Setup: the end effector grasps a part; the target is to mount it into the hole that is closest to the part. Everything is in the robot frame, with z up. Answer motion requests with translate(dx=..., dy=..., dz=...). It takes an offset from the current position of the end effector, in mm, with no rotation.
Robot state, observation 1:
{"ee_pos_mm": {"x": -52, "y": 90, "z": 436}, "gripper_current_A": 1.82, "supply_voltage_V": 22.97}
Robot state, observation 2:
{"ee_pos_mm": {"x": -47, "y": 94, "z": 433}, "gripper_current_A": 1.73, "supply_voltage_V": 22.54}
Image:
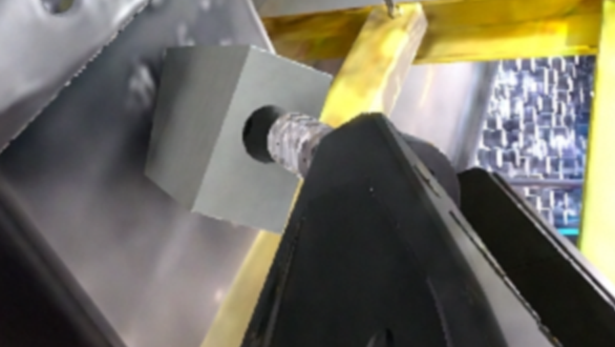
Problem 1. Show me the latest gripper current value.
1.73 A
